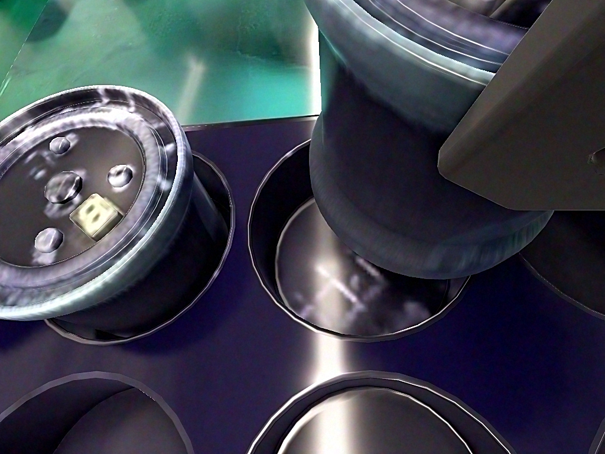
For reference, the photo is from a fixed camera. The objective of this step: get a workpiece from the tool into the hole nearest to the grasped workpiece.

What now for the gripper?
Swing the workpiece's back end 5° left and 4° away from the camera, pivoting on its leading end. Move the workpiece 17.1 mm left and 16.9 mm towards the camera. Then push it straight in.
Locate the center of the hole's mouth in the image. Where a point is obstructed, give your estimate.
(358, 220)
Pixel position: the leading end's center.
(422, 170)
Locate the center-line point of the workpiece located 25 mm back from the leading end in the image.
(447, 119)
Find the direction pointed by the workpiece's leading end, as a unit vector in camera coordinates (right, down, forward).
[0.05, 0.37, 0.93]
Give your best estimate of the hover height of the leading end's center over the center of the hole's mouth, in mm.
7.5
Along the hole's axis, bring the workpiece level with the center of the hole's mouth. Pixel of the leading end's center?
(418, 184)
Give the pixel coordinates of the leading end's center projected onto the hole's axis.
(358, 208)
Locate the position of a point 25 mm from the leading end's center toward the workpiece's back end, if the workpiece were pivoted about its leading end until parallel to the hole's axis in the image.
(438, 113)
